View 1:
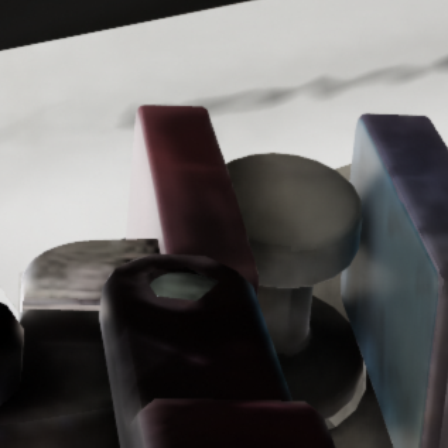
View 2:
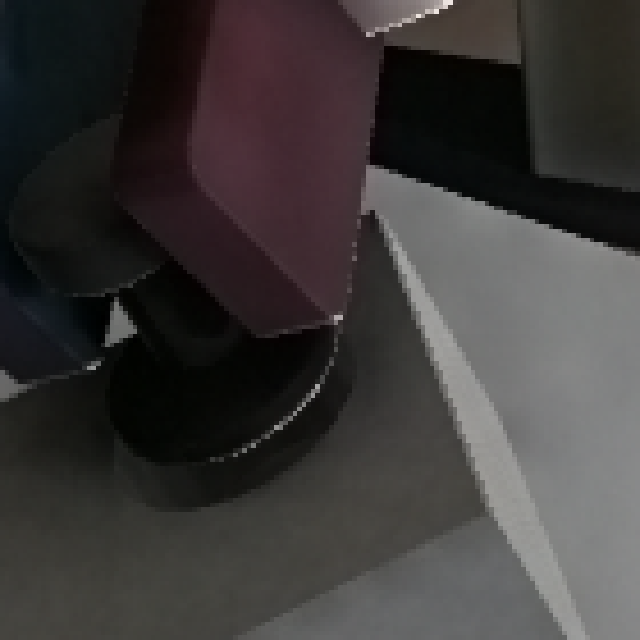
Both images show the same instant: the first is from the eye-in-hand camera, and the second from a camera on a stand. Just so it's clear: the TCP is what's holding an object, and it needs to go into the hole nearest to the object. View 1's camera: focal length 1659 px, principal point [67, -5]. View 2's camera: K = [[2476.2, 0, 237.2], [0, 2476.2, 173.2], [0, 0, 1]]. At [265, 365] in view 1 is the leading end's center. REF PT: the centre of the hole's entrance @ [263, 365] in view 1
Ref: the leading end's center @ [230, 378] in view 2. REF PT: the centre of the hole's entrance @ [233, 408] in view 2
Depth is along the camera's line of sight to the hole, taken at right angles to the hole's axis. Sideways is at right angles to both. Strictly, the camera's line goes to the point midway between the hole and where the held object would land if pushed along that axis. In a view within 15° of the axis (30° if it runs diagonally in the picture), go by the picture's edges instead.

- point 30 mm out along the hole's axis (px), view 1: [285, 135]

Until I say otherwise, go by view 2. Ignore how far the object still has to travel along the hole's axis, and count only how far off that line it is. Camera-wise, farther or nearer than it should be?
Farther

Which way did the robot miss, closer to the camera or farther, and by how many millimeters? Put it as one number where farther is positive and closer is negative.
+1.3 mm

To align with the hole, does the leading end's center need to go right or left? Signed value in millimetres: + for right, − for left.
-1.1
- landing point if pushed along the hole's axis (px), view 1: [264, 377]
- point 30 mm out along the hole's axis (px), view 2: [48, 125]

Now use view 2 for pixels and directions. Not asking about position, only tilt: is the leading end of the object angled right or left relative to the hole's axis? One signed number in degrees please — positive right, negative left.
0.5
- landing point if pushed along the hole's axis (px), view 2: [239, 392]
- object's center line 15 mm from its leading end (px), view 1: [276, 253]
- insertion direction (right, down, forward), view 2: [0.45, 0.74, 0.50]
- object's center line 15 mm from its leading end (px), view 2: [140, 243]
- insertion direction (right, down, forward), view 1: [-0.01, 0.86, 0.51]
